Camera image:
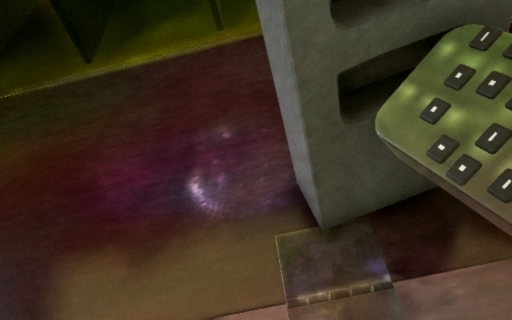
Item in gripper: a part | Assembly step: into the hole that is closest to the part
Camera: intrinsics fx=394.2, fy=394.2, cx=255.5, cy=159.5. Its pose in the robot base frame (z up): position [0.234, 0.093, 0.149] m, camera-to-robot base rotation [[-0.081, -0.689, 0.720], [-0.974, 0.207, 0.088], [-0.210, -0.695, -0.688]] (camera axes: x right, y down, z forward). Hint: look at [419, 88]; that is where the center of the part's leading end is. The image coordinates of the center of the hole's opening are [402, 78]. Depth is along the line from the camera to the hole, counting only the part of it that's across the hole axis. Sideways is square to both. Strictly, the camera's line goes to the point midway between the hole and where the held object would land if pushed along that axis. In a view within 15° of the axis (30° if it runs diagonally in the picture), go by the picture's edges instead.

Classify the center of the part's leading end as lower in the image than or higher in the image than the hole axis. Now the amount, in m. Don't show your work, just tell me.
higher, 0.0013 m
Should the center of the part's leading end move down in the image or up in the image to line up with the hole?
down
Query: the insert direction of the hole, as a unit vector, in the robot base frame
[0.98, 0.20, 0.00]
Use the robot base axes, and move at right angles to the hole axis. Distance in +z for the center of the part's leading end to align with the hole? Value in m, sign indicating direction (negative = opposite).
-0.0023
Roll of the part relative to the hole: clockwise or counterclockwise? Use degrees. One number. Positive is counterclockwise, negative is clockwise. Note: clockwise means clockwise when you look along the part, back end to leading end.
+28.2
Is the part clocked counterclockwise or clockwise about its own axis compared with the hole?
counterclockwise
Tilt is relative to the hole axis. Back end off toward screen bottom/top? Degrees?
Toward screen top, 11.8°
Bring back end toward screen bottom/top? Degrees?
Toward screen bottom, 11.8°
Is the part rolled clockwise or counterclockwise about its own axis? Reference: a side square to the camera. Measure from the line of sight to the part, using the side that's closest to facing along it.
clockwise
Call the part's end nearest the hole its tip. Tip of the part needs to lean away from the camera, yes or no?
Yes
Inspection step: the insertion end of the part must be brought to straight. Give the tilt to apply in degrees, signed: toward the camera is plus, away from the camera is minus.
-5.5°
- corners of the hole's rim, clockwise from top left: [336, 70], [469, 21], [459, 85], [341, 129]
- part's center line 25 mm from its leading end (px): [492, 123]
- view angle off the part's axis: 55.1 deg
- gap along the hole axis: 0.0100 m
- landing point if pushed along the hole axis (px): [401, 72]
